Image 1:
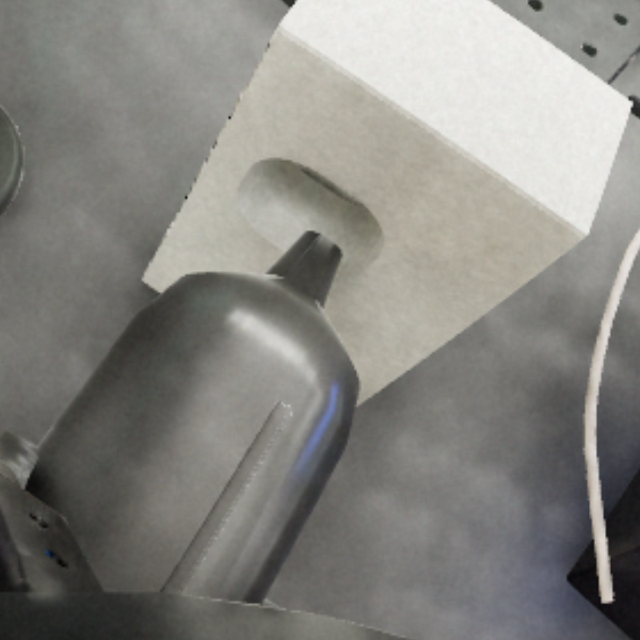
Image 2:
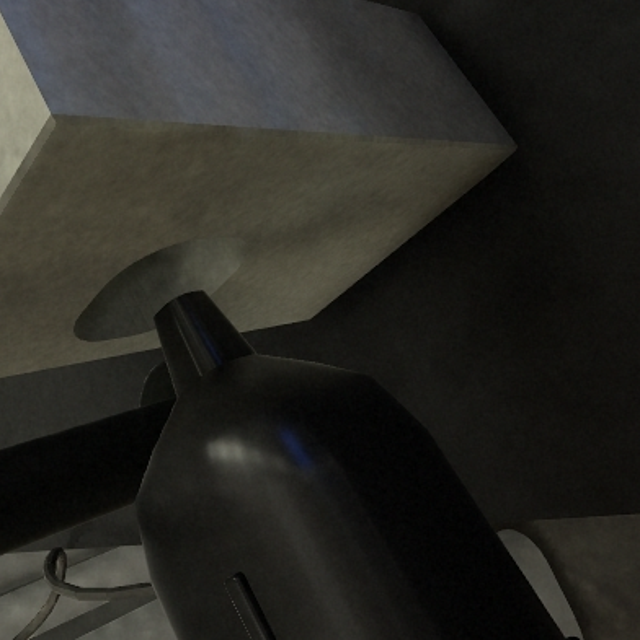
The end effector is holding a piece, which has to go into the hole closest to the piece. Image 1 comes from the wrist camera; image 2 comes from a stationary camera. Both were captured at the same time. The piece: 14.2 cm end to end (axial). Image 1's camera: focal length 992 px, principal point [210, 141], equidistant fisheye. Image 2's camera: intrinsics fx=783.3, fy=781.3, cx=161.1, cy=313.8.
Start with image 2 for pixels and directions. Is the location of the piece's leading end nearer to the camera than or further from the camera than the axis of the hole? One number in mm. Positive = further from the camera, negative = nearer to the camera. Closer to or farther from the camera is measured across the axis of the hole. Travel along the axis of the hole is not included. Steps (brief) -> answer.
Image 2: leading end at [179, 306], hole at [161, 292]
Image 1: leading end at [320, 247], hole at [308, 220]
Let g be the gap along the axis, d the offset away from image 2's camera, and s the offset to the right in image 2
s ≈ 1.6 mm
In image 2 it looks 3.5 mm out along the axis: 0.93 g + 0.36 d = 3.5
In image 1 it looks 5.1 mm across the axis (right is positive): -0.75 d + 0.67 s = 5.1
Solving: g = 5.8 mm, d = -5.4 mm
Final answer: -5.4
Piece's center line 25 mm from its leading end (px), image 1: [261, 343]
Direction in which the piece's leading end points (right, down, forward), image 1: [0.50, -0.67, 0.55]
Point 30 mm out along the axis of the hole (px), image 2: [239, 443]
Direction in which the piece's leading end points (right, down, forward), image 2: [-0.44, -0.84, 0.32]
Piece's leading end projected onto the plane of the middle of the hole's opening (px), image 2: [164, 278]
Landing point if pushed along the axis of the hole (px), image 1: [332, 227]
